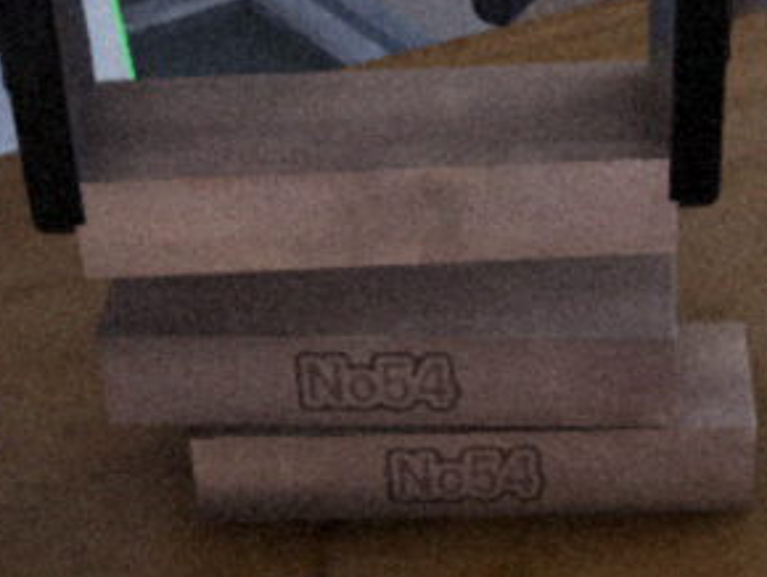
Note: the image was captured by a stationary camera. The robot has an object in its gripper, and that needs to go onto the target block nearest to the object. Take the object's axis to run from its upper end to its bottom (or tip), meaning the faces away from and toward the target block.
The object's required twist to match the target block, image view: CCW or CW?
CW

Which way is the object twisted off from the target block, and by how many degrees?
Counterclockwise, 6°

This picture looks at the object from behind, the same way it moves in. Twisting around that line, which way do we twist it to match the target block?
Clockwise.

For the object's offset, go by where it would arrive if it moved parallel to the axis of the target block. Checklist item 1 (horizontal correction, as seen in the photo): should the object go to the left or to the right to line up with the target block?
Right

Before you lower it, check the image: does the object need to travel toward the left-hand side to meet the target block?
No

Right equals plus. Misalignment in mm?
-0.6 mm

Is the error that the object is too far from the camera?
Yes

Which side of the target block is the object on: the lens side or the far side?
the far side

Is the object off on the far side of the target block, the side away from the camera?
Yes
